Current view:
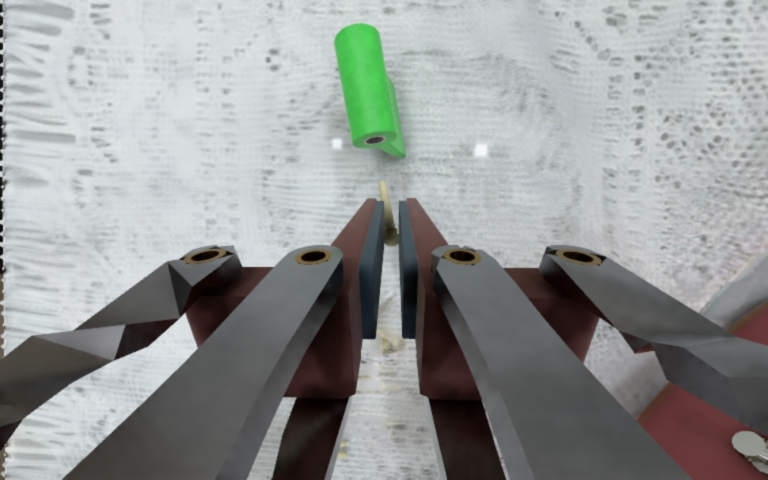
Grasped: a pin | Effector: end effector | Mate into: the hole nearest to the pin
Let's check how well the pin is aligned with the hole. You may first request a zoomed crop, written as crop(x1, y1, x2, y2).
crop(290, 100, 450, 260)
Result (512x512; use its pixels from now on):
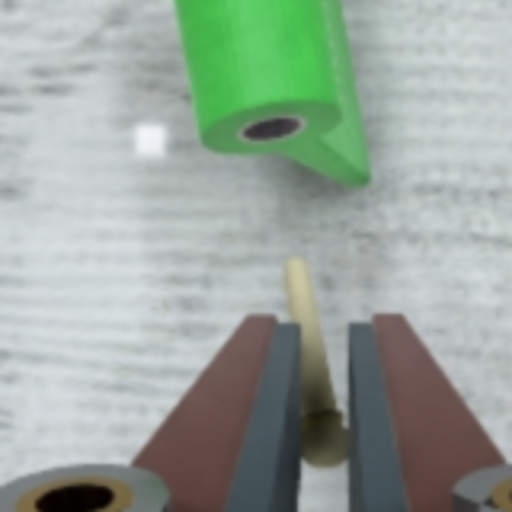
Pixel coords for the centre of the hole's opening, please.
[271, 129]
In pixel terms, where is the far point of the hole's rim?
[273, 139]
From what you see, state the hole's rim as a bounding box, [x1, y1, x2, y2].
[242, 118, 300, 140]
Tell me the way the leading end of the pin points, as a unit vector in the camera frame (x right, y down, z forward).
[-0.16, -0.97, 0.18]
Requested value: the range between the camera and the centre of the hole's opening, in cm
12.3 cm
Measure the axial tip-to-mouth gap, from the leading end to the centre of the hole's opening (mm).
17.9 mm
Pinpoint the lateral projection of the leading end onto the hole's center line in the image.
[294, 258]
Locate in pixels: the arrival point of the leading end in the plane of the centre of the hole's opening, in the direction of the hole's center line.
[271, 133]
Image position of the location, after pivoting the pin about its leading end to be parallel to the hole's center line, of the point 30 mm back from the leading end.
[331, 468]
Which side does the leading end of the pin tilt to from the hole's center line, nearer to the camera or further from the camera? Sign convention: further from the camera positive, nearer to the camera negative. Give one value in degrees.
13
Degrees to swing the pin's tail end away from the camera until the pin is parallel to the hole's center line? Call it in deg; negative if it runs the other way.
13
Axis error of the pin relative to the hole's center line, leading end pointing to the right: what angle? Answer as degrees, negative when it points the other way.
1
